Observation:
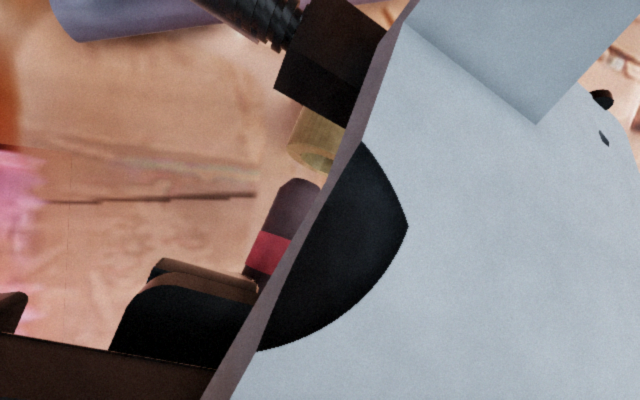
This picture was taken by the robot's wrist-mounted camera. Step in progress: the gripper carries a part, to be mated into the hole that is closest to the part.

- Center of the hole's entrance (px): (325, 165)
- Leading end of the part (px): (306, 184)
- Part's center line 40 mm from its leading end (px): (278, 259)
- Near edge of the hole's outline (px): (329, 158)
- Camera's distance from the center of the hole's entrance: 12.9 cm
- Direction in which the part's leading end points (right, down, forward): [0.32, -0.92, 0.23]
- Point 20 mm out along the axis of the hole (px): (310, 200)
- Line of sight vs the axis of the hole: 74 degrees
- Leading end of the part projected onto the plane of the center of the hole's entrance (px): (315, 162)
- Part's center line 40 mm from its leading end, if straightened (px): (275, 257)
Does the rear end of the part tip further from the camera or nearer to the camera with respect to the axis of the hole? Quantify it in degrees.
Nearer, 5 degrees
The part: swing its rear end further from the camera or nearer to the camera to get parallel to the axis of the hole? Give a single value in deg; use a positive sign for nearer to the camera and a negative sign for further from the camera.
-5
